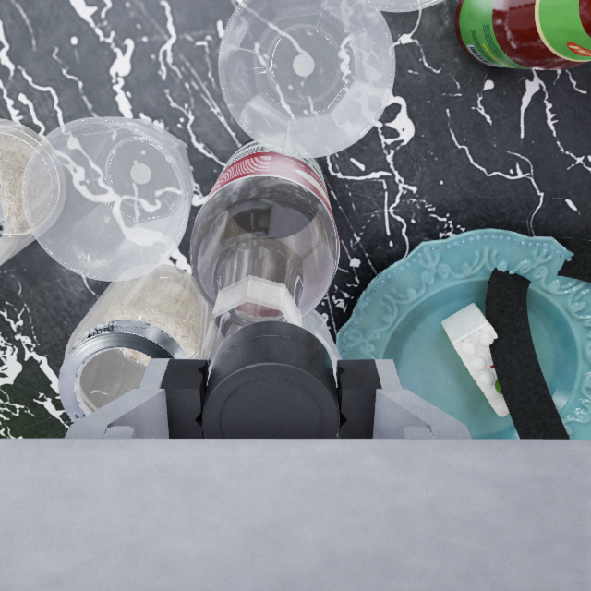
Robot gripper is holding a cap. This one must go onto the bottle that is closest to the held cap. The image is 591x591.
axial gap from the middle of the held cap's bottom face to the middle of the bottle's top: 14 mm
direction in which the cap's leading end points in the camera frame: [-0.02, -0.40, 0.92]
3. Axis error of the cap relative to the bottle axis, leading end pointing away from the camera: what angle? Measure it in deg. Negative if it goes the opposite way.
-4
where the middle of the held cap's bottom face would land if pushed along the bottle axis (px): [273, 352]
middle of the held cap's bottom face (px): [272, 374]
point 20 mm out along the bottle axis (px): [248, 374]
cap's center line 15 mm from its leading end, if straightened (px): [271, 401]
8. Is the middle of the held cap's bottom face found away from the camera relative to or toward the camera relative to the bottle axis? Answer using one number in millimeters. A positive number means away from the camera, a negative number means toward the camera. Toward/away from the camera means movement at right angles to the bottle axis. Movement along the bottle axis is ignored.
2
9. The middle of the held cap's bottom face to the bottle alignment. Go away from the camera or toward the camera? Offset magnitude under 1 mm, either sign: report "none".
toward
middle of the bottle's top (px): [252, 343]
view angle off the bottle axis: 24°
